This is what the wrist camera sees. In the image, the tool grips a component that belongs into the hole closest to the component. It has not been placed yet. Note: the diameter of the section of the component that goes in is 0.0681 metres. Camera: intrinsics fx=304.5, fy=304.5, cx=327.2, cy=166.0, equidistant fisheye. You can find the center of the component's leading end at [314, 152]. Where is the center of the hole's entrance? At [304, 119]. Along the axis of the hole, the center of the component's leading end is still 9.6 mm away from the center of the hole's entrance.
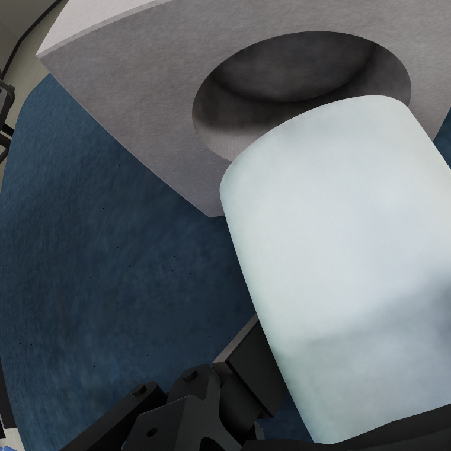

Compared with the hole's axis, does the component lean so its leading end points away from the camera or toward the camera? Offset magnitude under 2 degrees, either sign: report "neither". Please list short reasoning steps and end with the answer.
If it were straight, the component would be seen about 62° from end-on
It's seen about 71° from end-on
Its rear end leans 71 - 62 = 9° away from the camera, so its leading end points toward the camera
So: Toward
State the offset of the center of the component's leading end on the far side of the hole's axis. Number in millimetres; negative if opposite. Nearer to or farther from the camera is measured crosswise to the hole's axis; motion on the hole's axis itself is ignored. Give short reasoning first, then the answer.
Leading end at [314, 152], hole at [304, 119]
Gap along the axis ≈ 9.6 mm
Pushed straight in, it lands at [309, 127]
Its miss has a component of 8.8 px away from the camera
Scale that way ≈ 1.74 px/mm
Offset = 8.8 / 1.74 = 5.1 mm
So: 5.1
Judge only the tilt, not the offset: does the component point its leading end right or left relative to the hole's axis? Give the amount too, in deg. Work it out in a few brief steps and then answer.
Leading end at [314, 152]
50 mm back along its center line: [385, 301]
If it were straight, that would be at [345, 318]
The difference has a component of 44.5 px right
At about 3.61 px/mm, that's 44.5 / 3.61 = 12.3 mm
Its rear end leans asin(12.3 / 50) = 14° that way, so its leading end points left
So: 14 degrees left
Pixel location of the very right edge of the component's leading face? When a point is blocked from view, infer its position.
[398, 116]
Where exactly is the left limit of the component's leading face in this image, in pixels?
[225, 192]
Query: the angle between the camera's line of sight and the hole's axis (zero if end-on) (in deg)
55
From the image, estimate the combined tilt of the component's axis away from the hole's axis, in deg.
17
